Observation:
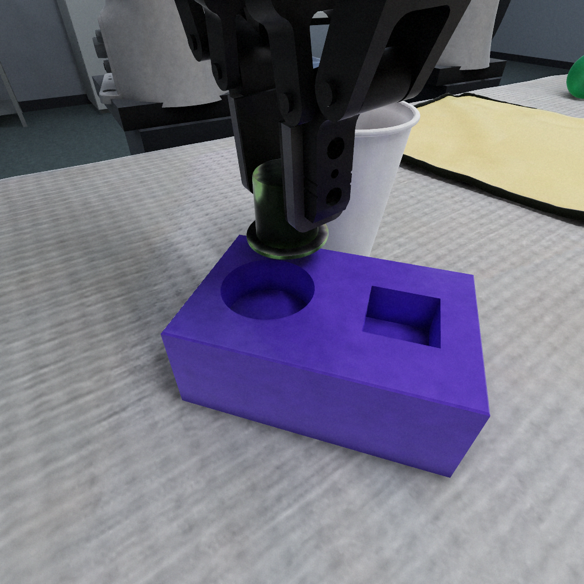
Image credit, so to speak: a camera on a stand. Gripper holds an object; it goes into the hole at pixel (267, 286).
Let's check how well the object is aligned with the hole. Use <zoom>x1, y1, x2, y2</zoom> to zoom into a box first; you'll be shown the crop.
<zoom>190, 160, 390, 360</zoom>
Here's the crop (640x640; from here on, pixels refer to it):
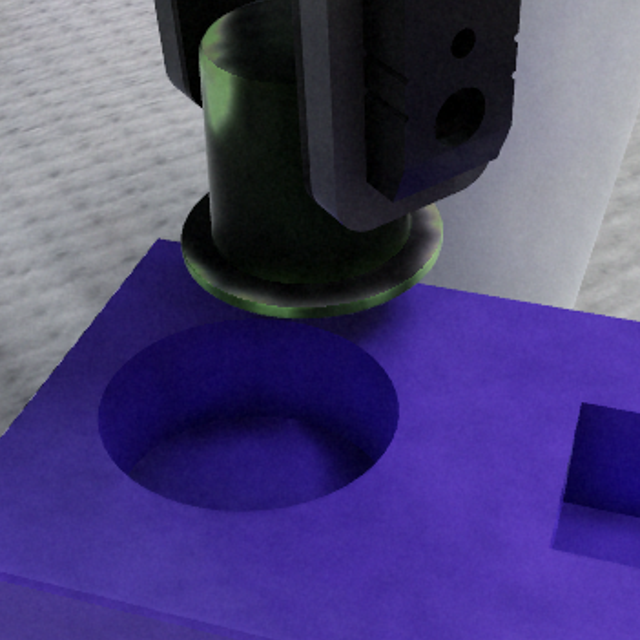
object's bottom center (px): [312, 238]
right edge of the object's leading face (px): [441, 231]
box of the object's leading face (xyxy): [182, 169, 442, 320]
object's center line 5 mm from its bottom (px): [310, 206]
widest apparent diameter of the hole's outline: 301 px
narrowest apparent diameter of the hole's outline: 192 px
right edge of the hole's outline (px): [398, 402]
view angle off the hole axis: 51°
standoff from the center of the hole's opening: 10 mm
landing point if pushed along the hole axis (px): [312, 303]
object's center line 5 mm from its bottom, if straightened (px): [312, 205]
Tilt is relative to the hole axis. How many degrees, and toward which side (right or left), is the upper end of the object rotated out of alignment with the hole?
3° to the left
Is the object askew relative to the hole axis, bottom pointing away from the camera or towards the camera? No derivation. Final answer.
away
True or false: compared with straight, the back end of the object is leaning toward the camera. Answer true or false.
true
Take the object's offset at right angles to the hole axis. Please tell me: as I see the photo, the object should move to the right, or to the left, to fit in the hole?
To the left
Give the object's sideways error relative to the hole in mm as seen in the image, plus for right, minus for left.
+8 mm
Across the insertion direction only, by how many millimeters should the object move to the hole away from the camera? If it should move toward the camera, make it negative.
-22 mm
